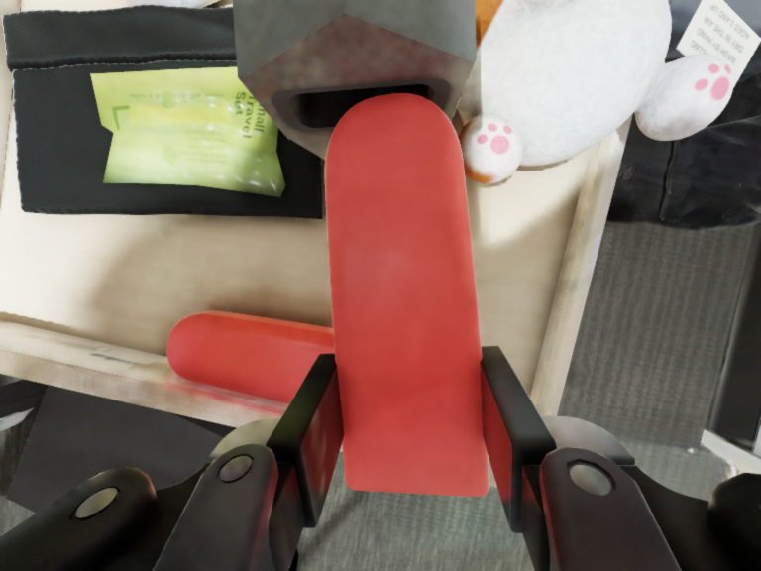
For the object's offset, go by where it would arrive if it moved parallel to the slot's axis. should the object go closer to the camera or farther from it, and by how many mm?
farther from the camera, 2.6 mm

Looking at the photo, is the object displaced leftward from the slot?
No

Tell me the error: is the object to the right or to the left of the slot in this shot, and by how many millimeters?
To the right, 6.6 millimeters

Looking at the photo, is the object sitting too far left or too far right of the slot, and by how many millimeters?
Too far right, 6.6 mm

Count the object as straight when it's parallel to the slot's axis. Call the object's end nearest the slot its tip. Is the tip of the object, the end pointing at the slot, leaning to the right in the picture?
No

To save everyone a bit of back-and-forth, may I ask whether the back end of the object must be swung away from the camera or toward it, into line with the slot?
Toward

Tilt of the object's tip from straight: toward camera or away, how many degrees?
Toward, 6°

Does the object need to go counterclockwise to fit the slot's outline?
No

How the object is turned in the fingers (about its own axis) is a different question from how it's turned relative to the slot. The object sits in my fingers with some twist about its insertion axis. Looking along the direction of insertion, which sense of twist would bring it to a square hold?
Clockwise
